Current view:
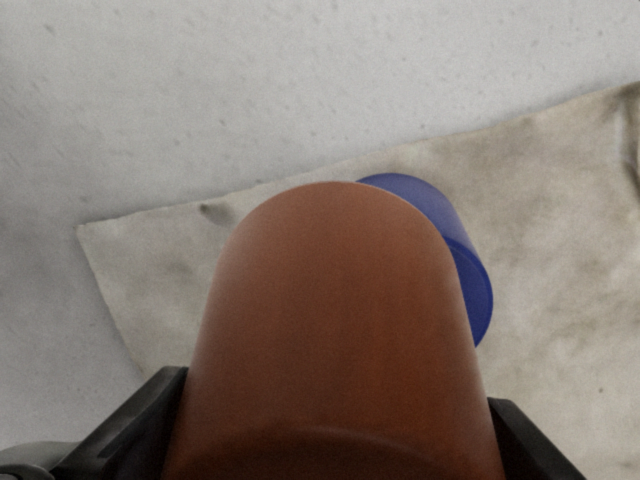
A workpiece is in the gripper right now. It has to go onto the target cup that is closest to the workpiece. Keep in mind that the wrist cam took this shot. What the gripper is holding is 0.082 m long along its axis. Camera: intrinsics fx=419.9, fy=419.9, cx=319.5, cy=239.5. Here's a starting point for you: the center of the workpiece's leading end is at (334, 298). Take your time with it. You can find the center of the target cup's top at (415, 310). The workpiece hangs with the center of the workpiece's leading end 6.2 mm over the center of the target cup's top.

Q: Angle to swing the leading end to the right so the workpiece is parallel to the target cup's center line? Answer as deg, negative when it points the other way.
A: -1

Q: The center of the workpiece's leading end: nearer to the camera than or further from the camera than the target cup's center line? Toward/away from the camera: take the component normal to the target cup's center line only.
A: nearer

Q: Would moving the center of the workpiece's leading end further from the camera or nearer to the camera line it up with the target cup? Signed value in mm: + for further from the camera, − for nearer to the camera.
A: +12.8

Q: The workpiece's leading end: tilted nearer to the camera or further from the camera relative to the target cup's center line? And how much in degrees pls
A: nearer, 6 degrees

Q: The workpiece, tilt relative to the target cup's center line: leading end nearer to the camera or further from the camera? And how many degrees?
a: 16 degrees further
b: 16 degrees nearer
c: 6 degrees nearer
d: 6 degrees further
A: c

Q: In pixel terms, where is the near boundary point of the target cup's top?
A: (400, 237)

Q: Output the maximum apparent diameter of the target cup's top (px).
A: 156 px

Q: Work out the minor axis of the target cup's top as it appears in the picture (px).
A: 140 px

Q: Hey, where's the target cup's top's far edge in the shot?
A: (428, 377)

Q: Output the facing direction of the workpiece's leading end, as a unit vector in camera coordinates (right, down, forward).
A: [0.04, -0.35, 0.94]

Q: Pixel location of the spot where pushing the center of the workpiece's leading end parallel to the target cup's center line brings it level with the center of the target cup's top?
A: (334, 291)

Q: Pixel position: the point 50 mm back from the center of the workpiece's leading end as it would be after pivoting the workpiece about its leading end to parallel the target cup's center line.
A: (333, 389)
